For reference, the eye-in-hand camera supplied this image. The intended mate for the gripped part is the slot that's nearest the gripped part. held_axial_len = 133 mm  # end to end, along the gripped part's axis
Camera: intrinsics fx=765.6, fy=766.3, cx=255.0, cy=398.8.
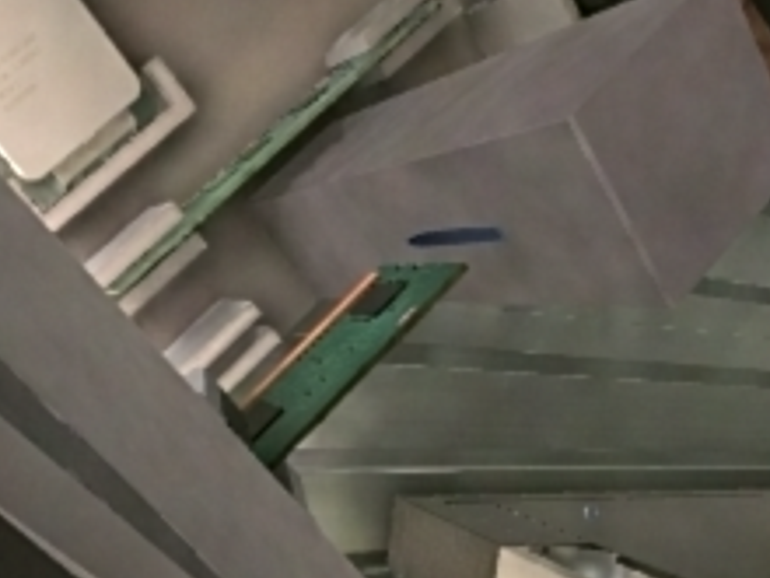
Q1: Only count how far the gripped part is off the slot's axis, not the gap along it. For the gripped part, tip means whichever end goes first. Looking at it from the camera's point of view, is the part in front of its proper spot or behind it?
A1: front
